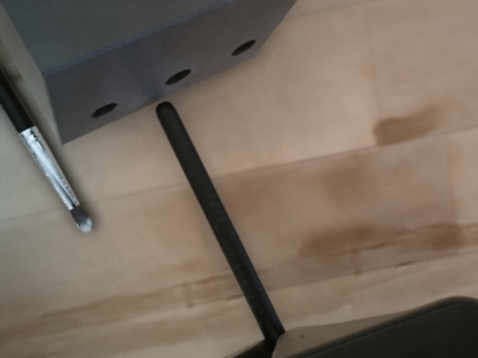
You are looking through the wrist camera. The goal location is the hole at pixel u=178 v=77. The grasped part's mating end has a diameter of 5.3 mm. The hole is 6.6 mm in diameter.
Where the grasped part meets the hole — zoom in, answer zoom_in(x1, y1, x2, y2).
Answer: zoom_in(100, 10, 320, 230)
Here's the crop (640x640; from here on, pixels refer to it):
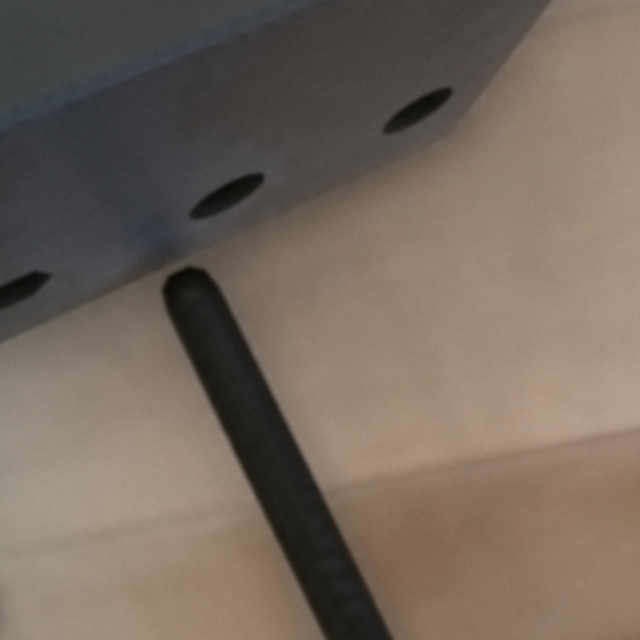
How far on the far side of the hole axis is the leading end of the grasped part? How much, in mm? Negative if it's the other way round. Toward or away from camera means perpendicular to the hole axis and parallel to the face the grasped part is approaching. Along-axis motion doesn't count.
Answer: 6.2
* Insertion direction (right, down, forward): [-0.50, -0.87, 0.01]
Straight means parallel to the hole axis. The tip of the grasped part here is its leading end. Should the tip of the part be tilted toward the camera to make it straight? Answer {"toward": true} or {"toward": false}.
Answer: {"toward": false}
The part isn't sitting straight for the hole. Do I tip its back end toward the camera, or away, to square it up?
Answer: Toward
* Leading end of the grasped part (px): (178, 270)
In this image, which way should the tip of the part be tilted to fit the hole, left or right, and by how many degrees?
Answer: Left, 4 degrees
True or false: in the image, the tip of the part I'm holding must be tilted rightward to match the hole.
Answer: False
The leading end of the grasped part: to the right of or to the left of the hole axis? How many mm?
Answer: Left, 6.1 mm
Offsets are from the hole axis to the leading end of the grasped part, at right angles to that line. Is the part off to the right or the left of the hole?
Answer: It's off to the left.
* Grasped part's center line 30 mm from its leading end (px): (337, 592)
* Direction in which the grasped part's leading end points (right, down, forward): [-0.41, -0.88, -0.24]
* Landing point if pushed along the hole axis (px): (168, 253)
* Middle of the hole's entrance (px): (227, 196)
